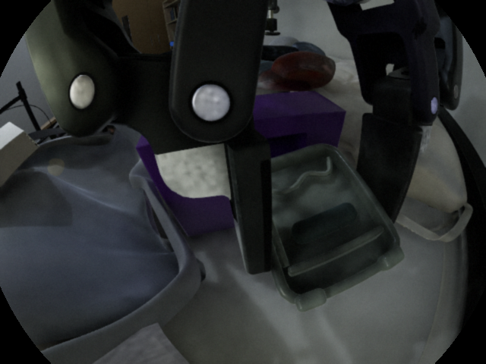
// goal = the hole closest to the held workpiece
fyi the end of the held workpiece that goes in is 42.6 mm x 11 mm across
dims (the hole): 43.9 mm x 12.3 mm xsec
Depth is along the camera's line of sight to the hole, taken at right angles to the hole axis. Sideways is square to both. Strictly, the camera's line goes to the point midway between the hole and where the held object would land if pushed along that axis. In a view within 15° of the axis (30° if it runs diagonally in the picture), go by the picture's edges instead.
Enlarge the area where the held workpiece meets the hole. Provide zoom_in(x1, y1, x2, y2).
zoom_in(150, 40, 380, 270)
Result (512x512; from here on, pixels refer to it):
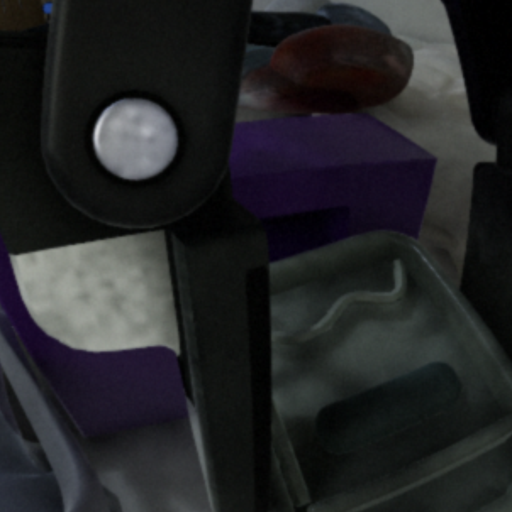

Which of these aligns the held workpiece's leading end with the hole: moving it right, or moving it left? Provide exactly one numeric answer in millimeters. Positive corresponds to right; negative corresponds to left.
-7

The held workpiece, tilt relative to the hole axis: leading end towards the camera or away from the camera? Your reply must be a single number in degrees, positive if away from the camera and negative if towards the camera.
-4

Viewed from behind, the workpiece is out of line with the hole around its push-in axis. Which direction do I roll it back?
Clockwise

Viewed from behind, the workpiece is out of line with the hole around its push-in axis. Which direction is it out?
Counterclockwise

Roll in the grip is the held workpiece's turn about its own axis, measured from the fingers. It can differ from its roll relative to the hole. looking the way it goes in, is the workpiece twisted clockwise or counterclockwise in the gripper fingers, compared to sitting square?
counterclockwise

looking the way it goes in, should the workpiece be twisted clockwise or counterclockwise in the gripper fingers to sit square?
clockwise

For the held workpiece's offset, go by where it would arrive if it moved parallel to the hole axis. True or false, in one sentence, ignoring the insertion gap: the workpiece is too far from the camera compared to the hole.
True, it is too far from the camera.

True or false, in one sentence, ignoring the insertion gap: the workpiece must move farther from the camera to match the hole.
False, it must not move farther from the camera.
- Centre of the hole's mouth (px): (252, 245)
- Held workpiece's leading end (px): (306, 268)
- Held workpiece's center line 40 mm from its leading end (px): (401, 453)
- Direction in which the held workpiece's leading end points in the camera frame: [-0.22, -0.73, 0.65]
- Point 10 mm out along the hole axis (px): (268, 275)
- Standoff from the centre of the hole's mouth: 9 mm
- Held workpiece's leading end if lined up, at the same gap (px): (265, 270)
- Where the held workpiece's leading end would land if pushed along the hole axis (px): (290, 244)
